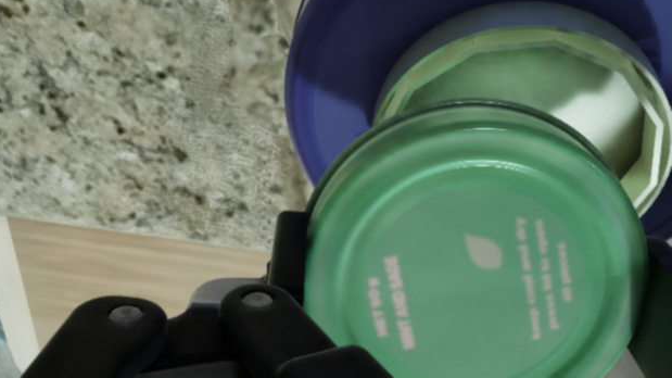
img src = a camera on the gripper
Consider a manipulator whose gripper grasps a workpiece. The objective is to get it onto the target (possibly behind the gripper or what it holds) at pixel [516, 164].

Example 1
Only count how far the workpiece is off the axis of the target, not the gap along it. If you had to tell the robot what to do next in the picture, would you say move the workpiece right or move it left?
I'd say move it right.
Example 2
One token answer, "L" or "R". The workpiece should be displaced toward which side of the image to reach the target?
R
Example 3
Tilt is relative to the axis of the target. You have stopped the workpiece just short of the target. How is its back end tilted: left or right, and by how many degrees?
Right, 9°
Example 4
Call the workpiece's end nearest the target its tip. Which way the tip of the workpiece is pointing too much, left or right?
It points too much to the left.
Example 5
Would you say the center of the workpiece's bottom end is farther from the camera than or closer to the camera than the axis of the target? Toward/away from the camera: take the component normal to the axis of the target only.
farther
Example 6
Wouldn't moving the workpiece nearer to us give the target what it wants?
Yes
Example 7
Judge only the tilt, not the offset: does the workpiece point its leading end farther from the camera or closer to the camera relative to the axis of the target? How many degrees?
18° farther
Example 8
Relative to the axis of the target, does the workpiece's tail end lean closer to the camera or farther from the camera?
closer
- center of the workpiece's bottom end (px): (463, 260)
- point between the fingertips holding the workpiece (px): (459, 251)
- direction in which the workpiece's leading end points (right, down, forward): [0.02, -0.33, 0.95]
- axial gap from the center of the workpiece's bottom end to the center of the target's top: 20.9 mm
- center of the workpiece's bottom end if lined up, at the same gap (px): (522, 224)
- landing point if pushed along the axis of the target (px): (462, 200)
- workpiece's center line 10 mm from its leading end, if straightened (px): (463, 294)
